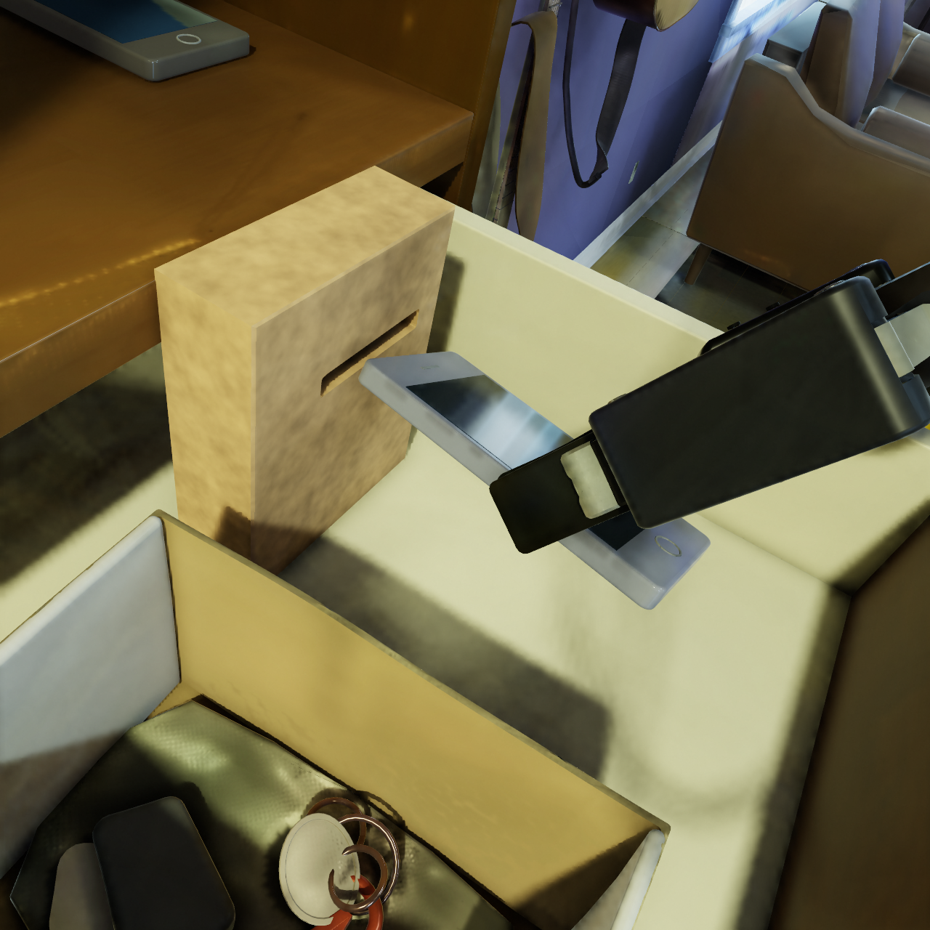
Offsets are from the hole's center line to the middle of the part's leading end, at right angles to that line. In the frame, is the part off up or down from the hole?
up

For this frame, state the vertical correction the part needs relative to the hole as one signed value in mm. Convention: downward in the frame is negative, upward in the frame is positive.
-2.2 mm

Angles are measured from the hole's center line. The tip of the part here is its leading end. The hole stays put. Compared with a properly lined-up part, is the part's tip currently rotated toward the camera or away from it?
The tip is rotated 5.6° away from the camera.

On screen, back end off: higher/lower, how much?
Lower, 6.8°

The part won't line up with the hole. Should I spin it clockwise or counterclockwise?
Spin it 22.2° counterclockwise.
